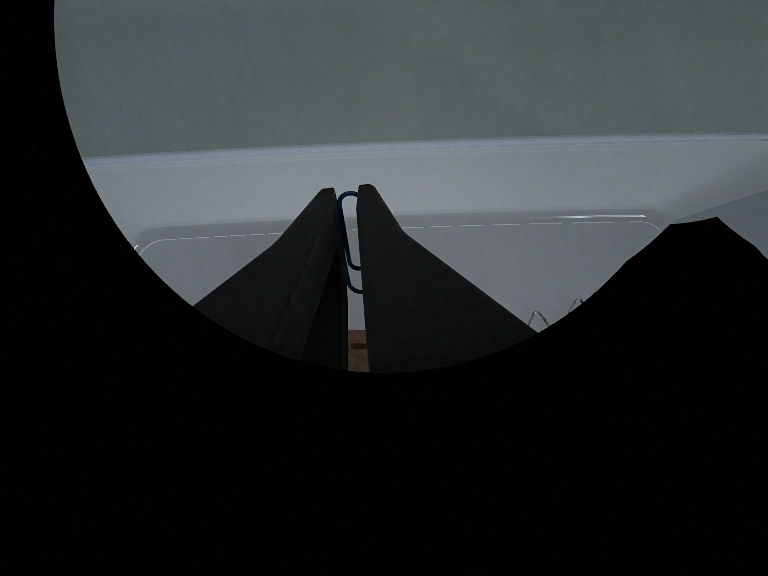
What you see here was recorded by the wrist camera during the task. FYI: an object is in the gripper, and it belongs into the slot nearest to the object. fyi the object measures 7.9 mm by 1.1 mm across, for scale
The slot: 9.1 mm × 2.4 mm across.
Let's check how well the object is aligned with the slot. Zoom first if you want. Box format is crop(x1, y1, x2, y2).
crop(210, 160, 460, 410)
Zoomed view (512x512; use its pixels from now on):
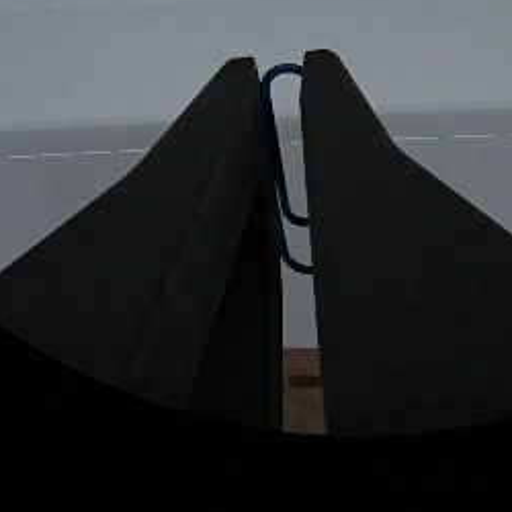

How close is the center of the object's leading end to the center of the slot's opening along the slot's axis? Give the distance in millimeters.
16.6 mm

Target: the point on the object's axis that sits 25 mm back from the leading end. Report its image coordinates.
[284, 88]

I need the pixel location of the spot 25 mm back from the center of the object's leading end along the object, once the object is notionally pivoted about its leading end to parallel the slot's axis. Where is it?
[305, 85]

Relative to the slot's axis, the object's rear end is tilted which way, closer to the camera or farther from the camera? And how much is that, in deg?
closer, 1 degree

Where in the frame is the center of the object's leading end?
[314, 274]

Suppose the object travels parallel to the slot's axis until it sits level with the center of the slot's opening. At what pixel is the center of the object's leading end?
[319, 380]

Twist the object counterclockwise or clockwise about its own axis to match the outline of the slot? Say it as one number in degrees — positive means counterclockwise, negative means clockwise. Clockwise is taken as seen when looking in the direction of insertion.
0

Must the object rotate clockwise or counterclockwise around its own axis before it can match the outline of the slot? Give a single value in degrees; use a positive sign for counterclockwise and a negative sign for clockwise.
0

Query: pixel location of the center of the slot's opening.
[323, 381]

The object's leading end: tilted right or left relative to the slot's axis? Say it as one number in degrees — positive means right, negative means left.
+5

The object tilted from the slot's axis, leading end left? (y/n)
no

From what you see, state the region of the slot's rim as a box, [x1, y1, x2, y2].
[288, 375, 359, 388]

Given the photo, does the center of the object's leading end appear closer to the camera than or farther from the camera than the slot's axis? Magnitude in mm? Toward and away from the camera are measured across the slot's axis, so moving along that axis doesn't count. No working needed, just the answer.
farther, 0.4 mm

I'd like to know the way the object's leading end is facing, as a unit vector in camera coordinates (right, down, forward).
[0.11, 0.81, 0.58]
